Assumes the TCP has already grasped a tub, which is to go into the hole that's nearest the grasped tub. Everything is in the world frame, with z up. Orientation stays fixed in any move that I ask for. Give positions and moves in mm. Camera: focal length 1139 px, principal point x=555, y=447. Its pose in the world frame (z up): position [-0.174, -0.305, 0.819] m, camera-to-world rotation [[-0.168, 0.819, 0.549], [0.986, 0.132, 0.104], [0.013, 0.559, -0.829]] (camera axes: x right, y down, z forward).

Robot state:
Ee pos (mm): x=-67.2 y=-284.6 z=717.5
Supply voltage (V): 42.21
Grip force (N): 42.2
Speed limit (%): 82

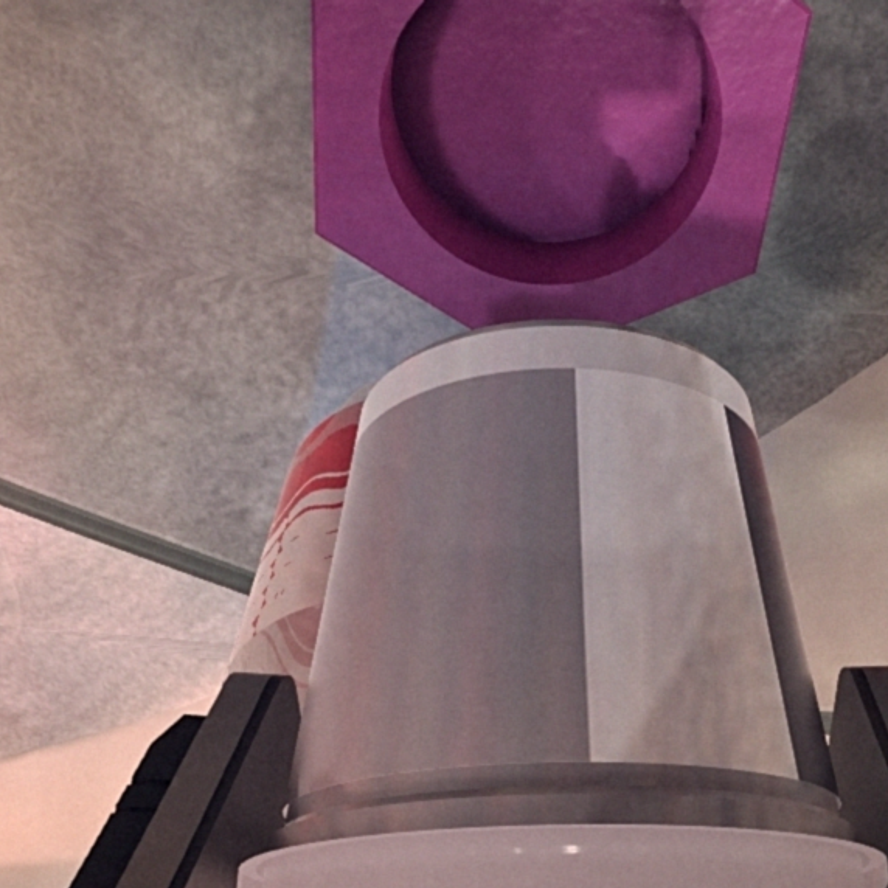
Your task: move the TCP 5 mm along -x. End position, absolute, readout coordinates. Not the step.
x=-72.2 y=-284.6 z=717.5
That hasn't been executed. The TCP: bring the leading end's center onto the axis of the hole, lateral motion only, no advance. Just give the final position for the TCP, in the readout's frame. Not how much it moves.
x=-83.1 y=-287.3 z=717.5
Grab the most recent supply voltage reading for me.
42.21 V
